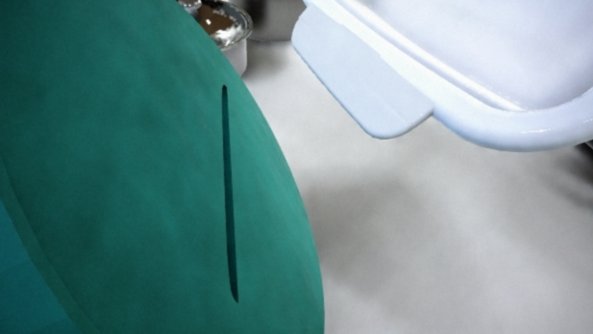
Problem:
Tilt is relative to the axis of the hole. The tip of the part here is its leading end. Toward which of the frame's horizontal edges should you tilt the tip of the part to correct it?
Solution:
Toward the top edge
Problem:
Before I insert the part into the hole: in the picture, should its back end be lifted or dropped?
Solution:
Dropped
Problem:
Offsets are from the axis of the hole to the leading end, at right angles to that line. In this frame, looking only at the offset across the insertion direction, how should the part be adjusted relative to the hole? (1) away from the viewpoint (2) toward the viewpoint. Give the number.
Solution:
1
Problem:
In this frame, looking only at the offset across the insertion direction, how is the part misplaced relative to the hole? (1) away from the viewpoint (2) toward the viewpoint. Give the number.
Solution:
2
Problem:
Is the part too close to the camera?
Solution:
Yes.
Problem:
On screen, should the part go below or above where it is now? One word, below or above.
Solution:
below
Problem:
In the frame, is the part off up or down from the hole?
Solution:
up
